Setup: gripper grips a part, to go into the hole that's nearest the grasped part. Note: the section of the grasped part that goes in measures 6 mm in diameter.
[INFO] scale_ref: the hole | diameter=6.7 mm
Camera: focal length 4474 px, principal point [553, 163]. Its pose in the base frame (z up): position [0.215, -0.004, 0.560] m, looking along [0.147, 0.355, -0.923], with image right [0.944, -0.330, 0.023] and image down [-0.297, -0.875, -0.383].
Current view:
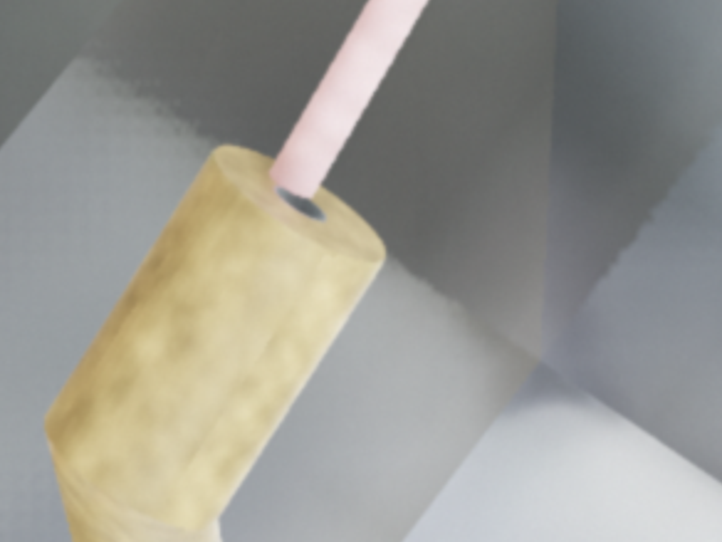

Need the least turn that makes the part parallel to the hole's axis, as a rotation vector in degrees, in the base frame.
[1, 1, -2]
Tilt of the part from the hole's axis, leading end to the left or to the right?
right
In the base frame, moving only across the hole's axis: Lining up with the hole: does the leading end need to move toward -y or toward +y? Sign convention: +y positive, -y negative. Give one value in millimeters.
-3
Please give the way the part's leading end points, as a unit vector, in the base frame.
[-0.69, -0.48, -0.54]
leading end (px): [290, 184]
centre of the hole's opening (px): [300, 203]
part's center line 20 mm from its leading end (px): [373, 43]
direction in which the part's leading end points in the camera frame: [-0.50, 0.83, 0.23]
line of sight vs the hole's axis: 74.8 deg
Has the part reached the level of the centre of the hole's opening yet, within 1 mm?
yes
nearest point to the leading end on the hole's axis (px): [303, 198]
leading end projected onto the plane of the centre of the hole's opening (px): [287, 189]
